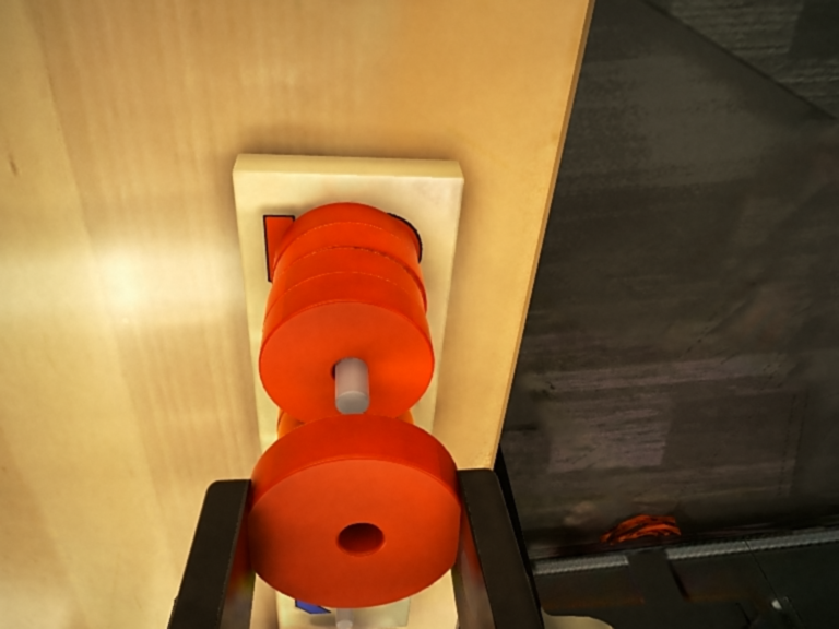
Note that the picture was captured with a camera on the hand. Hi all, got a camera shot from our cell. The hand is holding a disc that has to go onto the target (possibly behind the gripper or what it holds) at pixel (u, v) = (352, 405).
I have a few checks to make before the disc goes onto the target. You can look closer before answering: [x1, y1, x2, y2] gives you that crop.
[230, 300, 520, 590]
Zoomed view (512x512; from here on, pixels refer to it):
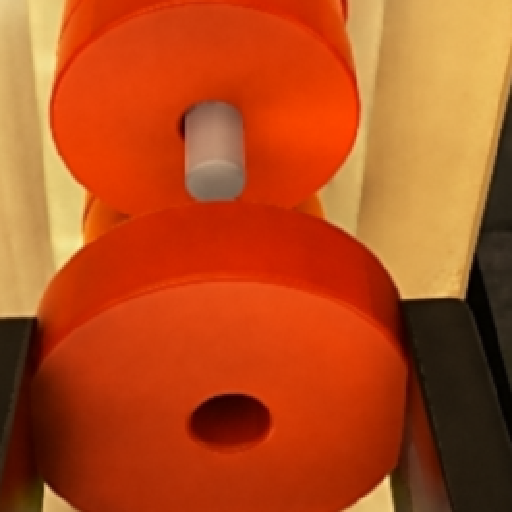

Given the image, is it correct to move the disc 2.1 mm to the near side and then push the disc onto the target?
No. Swing the disc's back end 6° to the far side, pivoting on its leading end. Then make that move, and guide it straight on.

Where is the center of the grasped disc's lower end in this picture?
(222, 340)

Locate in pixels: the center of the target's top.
(216, 185)

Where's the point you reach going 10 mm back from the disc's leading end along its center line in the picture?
(223, 422)

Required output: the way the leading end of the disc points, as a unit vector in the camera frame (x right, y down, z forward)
[-0.09, -0.52, 0.85]

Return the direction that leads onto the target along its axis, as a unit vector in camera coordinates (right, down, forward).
[-0.10, -0.60, 0.79]

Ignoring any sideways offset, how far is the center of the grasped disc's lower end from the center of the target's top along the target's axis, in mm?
19.7 mm

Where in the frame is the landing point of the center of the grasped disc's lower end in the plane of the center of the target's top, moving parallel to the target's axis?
(218, 198)
